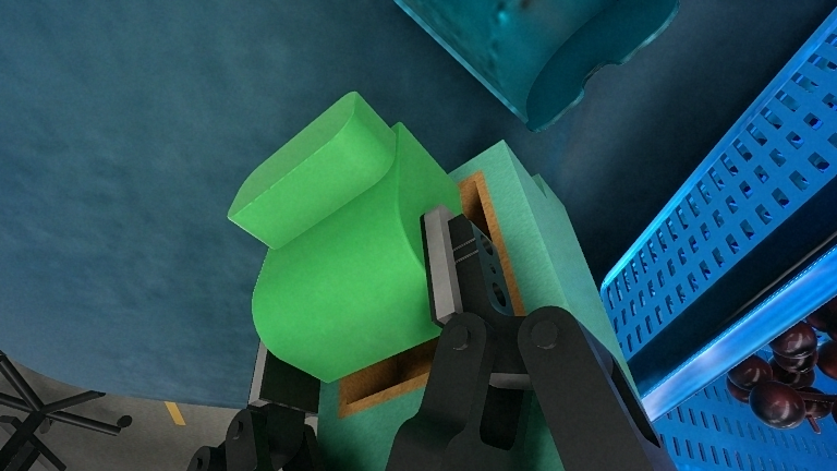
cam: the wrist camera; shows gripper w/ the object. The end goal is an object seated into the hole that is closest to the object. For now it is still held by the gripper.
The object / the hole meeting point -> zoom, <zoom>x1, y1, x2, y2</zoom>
<zoom>230, 20, 660, 450</zoom>
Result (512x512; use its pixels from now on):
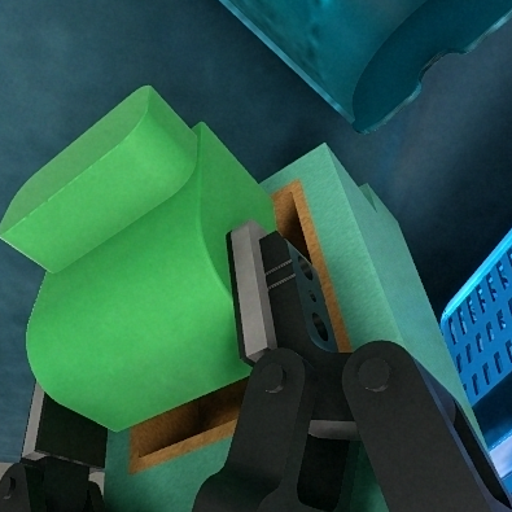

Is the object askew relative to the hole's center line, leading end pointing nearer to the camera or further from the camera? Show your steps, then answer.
Leading end at (199, 308)
50 mm back along its center line: (76, 211)
If it were straight, that would be at (73, 224)
The difference has a component of 7.0 px further from the camera
At about 1.57 px/mm, that's 7.0 / 1.57 = 4.5 mm
Its tail end leans asin(4.5 / 50) = 5° that way, so its leading end points nearer to the camera
Answer: nearer

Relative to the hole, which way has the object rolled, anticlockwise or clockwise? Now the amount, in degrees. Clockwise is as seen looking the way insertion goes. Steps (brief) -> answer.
Across its leading end, its midline runs from (128, 345) to (282, 265)
Matched to the hole, that would run from (128, 347) to (282, 263)
So it's rolled about 1° clockwise
Answer: clockwise, 1°

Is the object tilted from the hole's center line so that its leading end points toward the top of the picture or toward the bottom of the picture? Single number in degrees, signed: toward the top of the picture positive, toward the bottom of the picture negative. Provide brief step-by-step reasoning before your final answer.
Leading end at (199, 308)
50 mm back along its center line: (76, 211)
If it were straight, that would be at (73, 224)
The difference has a component of 12.6 px toward the top of the picture
At about 3.92 px/mm, that's 12.6 / 3.92 = 3.2 mm
Its tail end leans asin(3.2 / 50) = 4° that way, so its leading end points toward the bottom of the picture
Answer: -4

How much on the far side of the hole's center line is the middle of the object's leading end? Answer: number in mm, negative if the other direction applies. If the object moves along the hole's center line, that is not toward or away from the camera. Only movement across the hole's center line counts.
+5.3

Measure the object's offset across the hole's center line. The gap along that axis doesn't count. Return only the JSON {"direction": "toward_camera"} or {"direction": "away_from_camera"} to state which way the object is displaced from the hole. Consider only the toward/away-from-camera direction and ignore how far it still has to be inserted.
{"direction": "away_from_camera"}
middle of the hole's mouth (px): (219, 316)
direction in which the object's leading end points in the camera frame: [0.61, 0.57, 0.55]
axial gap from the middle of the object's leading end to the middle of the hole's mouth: 4.3 mm
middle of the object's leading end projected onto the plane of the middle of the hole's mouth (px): (207, 314)
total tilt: 6°
